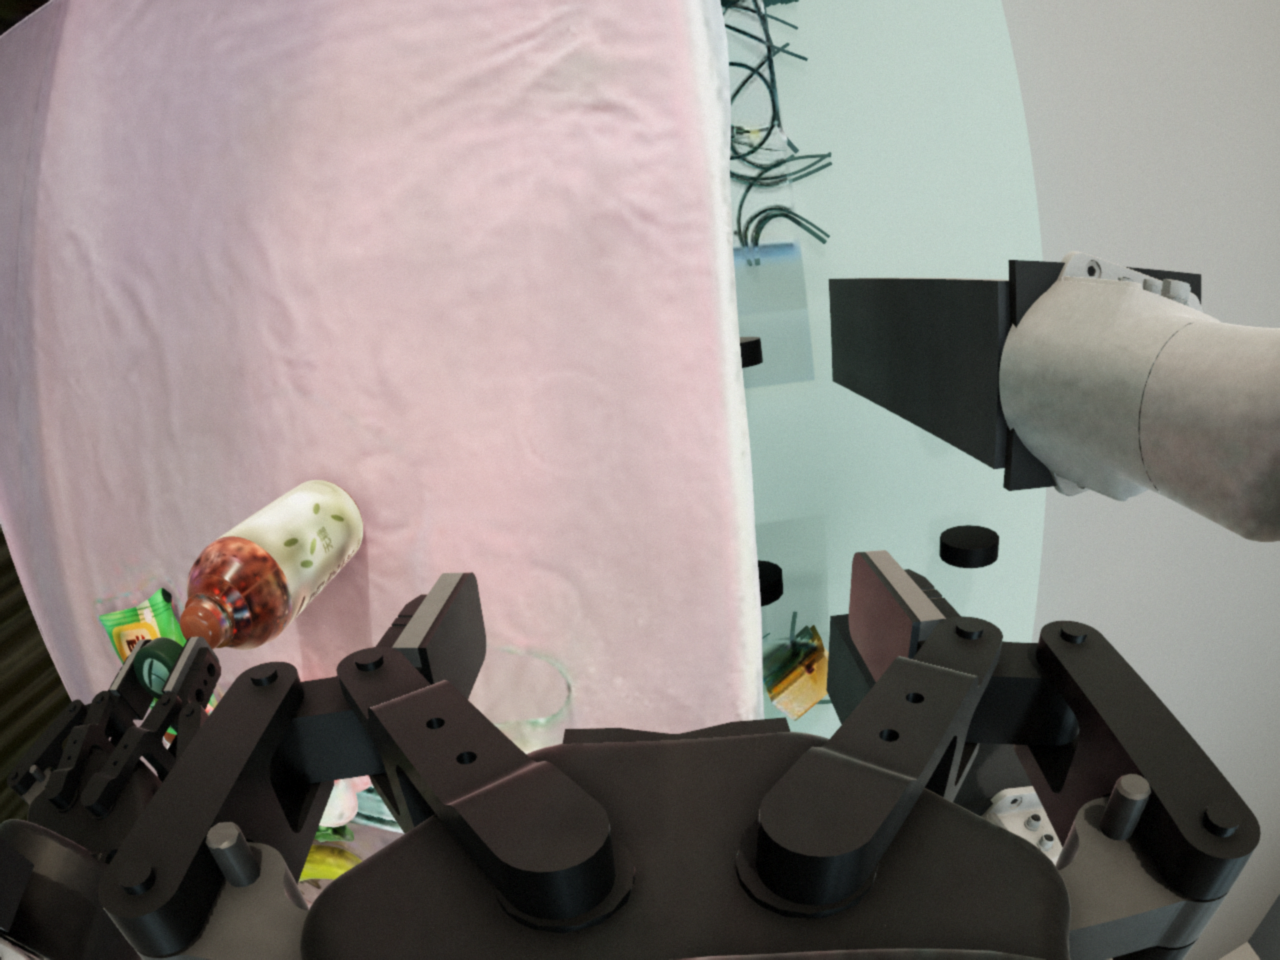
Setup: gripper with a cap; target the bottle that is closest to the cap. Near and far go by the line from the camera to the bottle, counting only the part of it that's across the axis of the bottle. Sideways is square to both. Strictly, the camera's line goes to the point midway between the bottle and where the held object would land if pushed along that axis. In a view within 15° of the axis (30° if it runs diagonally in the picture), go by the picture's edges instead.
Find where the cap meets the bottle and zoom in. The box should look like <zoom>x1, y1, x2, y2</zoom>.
<zoom>120, 580, 240, 700</zoom>
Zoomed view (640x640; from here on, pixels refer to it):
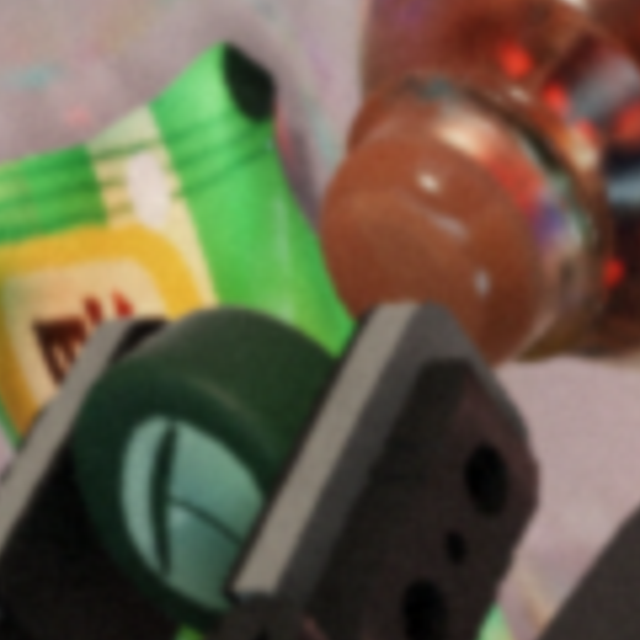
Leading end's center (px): (286, 443)
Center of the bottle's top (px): (397, 285)
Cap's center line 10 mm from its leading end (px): (229, 491)
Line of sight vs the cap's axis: 47.2 degrees
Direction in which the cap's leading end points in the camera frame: [-0.03, -0.21, 0.98]
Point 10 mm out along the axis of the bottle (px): (344, 334)
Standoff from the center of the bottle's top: 23.9 mm
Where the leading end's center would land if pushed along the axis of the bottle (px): (416, 322)
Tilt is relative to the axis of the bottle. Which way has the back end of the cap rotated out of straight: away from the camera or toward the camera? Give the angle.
Toward the camera, 3.6°
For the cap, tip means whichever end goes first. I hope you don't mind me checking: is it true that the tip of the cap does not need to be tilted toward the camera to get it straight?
No
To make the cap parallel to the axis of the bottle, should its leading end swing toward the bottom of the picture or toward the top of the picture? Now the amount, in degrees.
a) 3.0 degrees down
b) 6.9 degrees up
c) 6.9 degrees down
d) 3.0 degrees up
d
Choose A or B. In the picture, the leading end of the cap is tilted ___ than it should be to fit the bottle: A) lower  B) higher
A
